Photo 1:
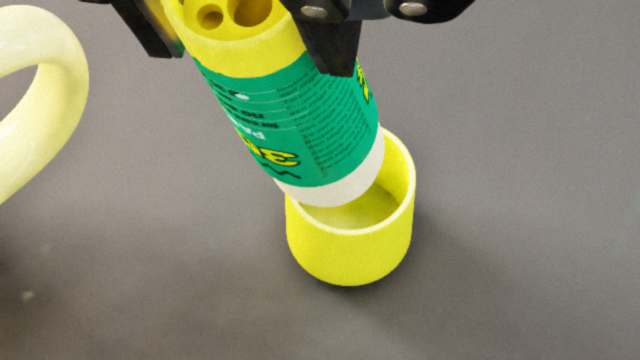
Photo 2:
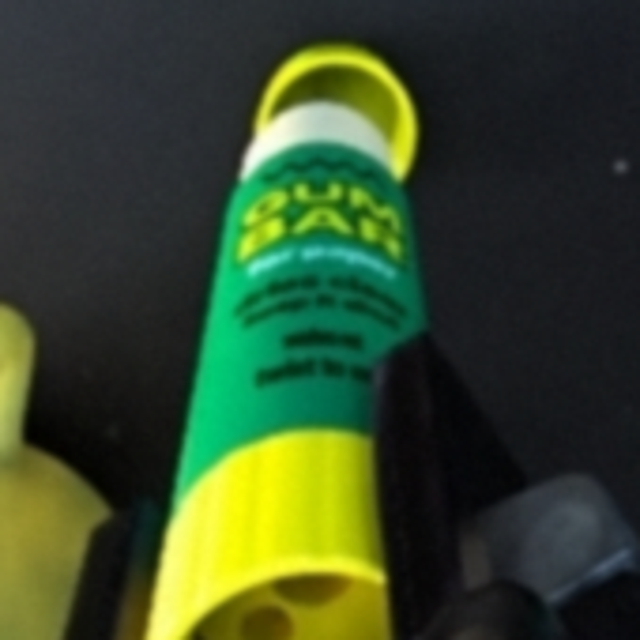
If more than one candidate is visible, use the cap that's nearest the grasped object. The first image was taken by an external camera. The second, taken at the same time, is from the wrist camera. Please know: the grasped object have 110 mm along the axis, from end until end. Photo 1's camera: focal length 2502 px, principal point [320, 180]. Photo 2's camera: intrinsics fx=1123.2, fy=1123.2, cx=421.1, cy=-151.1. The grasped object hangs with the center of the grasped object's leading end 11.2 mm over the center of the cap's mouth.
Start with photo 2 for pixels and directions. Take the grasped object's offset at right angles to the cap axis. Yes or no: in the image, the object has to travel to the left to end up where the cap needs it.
No

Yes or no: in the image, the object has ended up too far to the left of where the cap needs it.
Yes

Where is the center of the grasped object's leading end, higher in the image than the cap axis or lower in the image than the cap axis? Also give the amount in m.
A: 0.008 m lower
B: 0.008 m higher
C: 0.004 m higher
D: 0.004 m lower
D

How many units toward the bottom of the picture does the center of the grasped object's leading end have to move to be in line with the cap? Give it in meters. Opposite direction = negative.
-0.004

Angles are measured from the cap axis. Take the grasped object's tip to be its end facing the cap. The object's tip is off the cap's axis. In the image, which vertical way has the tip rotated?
Up
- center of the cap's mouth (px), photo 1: [349, 176]
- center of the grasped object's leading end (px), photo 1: [329, 156]
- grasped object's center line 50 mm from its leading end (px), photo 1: [290, 82]
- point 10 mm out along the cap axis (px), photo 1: [350, 156]
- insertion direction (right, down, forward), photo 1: [0.00, 0.47, 0.88]
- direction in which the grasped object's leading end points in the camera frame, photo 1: [0.17, 0.30, 0.94]
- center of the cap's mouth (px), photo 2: [336, 135]
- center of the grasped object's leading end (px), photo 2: [320, 166]
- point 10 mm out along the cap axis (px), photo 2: [337, 143]
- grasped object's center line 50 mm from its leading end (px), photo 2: [317, 319]
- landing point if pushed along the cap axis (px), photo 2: [320, 155]
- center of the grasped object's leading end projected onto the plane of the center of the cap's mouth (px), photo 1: [329, 179]
